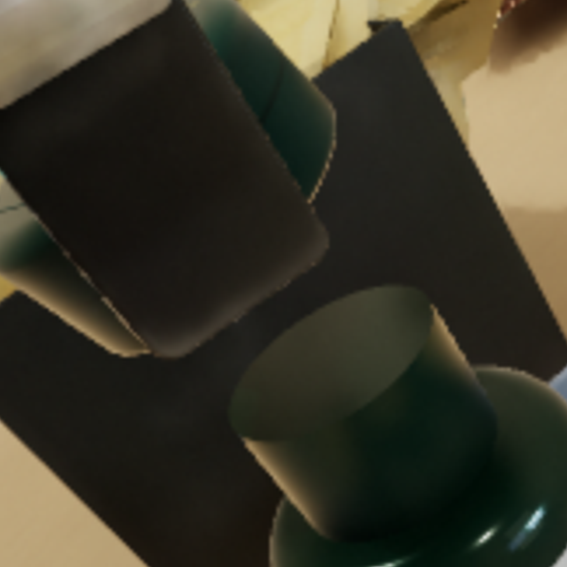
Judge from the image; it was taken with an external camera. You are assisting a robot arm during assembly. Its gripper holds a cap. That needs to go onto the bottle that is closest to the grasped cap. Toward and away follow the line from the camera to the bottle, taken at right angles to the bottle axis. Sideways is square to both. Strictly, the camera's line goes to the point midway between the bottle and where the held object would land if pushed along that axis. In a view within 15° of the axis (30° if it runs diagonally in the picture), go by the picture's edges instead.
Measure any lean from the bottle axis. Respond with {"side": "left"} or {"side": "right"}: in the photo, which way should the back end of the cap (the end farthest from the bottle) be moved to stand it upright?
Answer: {"side": "right"}
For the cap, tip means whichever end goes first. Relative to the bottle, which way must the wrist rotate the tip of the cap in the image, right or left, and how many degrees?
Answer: Left, 14.0 degrees
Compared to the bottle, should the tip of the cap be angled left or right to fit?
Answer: Left.
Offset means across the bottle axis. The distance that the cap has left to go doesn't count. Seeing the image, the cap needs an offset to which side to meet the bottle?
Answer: The right
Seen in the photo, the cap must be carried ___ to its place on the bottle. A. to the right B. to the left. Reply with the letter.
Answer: A
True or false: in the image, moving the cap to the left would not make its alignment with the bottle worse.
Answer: False
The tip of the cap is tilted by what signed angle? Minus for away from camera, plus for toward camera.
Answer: -1.7°
